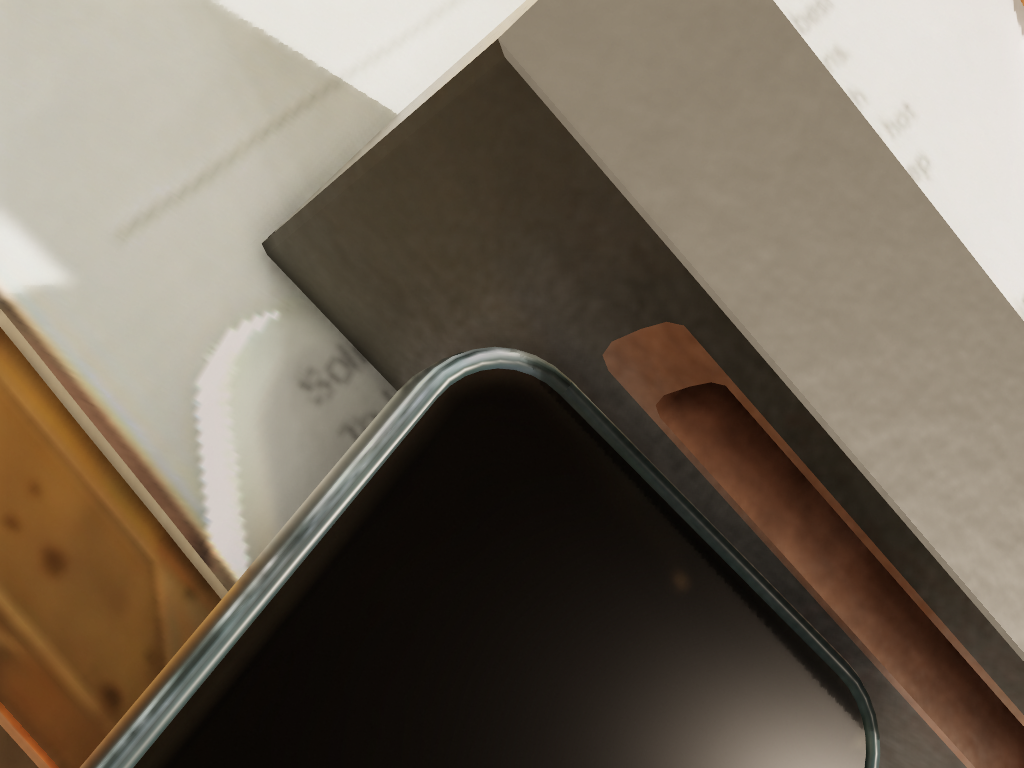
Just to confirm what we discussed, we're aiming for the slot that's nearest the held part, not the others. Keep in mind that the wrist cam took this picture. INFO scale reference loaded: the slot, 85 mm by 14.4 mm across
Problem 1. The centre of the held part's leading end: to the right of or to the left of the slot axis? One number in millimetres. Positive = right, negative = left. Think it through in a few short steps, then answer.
Leading end at (696, 524), slot at (895, 632)
Gap along the axis ≈ 3.0 mm
Pushed straight in, it lands at (708, 507)
Its miss has a component of 224.7 px left
Scale that way ≈ 8.22 px/mm
Offset = 224.7 / 8.22 = 27.3 mm
=> -27.3
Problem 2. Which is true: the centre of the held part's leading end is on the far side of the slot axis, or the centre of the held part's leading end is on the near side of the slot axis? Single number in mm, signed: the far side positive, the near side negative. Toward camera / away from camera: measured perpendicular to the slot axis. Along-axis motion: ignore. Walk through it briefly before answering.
Leading end at (696, 524), slot at (895, 632)
Gap along the axis ≈ 3.0 mm
Pushed straight in, it lands at (708, 507)
Its miss has a component of 8.5 px to the near side
Scale that way ≈ 3.76 px/mm
Offset = 8.5 / 3.76 = 2.3 mm
=> -2.3
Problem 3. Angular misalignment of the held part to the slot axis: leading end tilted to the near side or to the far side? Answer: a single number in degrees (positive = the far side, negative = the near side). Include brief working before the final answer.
If it were straight, the held part would be seen about 63° from end-on
It's seen about 66° from end-on
Its back end leans 66 - 63 = 3° to the far side, so its leading end points to the near side
=> -3
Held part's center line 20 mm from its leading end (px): (613, 651)
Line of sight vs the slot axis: 62 degrees
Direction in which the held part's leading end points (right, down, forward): [0.57, -0.72, 0.41]
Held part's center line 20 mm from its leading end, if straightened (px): (613, 647)
